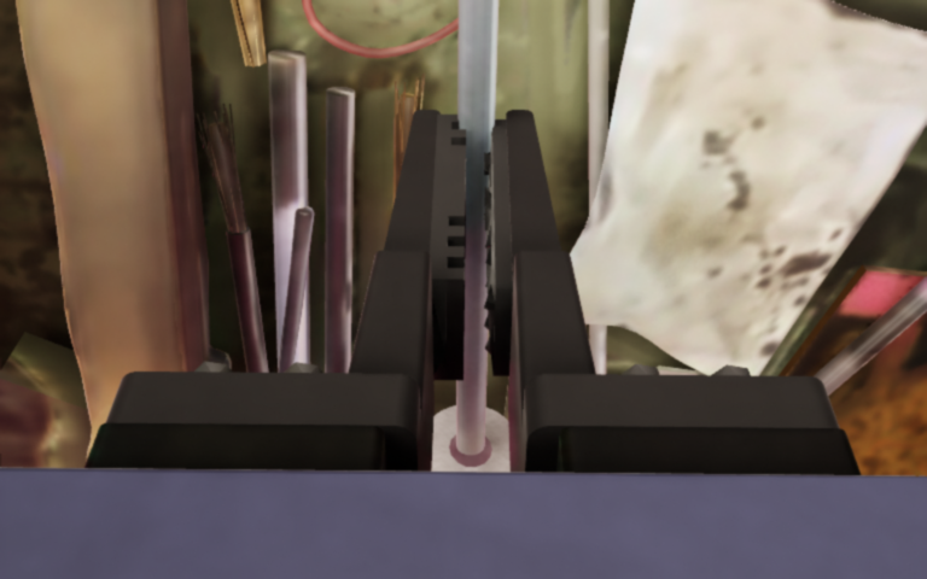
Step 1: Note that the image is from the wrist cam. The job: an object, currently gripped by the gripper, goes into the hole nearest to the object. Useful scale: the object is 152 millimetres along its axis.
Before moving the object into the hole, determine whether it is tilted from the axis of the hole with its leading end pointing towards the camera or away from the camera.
towards

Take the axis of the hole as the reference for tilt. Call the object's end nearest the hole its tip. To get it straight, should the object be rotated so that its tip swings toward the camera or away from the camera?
Away from the camera

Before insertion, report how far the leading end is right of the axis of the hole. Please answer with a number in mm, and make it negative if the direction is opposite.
0

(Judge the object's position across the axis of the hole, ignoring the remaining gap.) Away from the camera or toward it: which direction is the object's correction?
Away from the camera.

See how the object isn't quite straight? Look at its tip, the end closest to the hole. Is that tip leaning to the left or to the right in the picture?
Right
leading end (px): (470, 445)
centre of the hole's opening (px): (470, 448)
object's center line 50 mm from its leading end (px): (472, 178)
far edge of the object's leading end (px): (472, 436)
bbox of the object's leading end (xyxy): [456, 436, 484, 455]
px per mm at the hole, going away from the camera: 5.1
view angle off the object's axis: 49°
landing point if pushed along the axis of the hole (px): (469, 453)
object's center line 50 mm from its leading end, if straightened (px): (503, 254)
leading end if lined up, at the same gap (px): (471, 440)
